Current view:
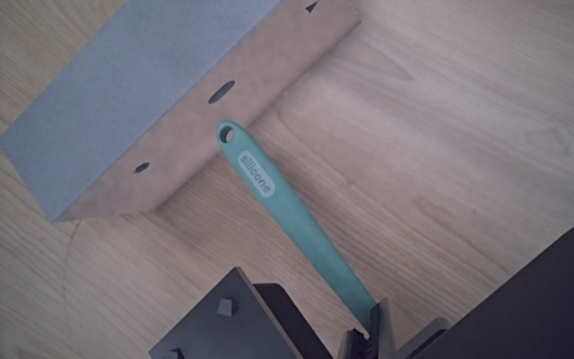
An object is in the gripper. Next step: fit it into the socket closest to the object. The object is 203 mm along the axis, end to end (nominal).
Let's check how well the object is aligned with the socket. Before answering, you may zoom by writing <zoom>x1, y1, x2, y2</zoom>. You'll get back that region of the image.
<zoom>130, 60, 350, 280</zoom>
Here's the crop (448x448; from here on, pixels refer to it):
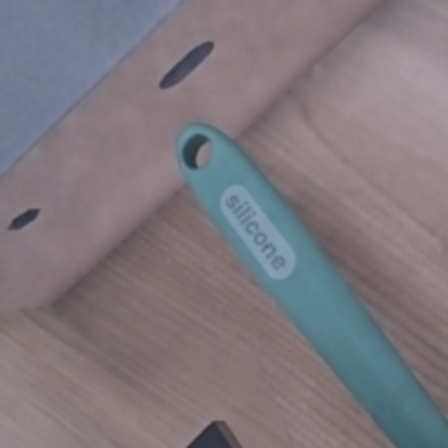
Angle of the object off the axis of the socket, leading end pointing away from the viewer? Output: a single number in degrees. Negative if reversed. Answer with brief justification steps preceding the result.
If it were straight, the object would be seen about 71° from end-on
It's seen about 55° from end-on
Its rear end leans 71 - 55 = 16° toward the viewer, so its leading end points away from the viewer
=> 16
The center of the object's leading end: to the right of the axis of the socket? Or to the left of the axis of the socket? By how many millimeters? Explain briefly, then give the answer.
Leading end at [185, 130], socket at [186, 65]
Gap along the axis ≈ 13.6 mm
Pushed straight in, it lands at [149, 82]
Its miss has a component of 40.4 px to the left
Scale that way ≈ 4.53 px/mm
Offset = 40.4 / 4.53 = 8.9 mm
=> Left, 8.9 mm
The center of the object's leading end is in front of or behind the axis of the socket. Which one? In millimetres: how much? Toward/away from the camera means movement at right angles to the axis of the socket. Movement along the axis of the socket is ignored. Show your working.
Leading end at [185, 130], socket at [186, 65]
Gap along the axis ≈ 13.6 mm
Pushed straight in, it lands at [149, 82]
Its miss has a component of 8.9 px toward the viewer
Scale that way ≈ 1.76 px/mm
Offset = 8.9 / 1.76 = 5.1 mm
=> In front, 5.1 mm
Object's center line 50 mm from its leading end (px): [315, 297]
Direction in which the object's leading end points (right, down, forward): [-0.57, -0.70, 0.43]
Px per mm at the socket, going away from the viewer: 1.7
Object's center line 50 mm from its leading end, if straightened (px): [323, 313]
